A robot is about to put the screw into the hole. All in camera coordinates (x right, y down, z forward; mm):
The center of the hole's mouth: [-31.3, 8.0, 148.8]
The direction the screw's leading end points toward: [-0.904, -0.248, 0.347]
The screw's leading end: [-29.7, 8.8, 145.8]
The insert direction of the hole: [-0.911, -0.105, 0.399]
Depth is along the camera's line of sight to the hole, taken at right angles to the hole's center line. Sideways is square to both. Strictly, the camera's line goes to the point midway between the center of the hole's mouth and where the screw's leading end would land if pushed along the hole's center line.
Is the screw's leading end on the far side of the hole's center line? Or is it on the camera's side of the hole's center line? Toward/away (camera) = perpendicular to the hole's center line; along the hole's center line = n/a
camera's side

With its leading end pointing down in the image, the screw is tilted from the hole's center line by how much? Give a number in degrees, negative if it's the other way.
-8

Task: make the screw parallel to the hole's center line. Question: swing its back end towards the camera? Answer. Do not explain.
yes

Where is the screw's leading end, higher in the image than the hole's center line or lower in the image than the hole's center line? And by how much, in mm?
lower, 1 mm
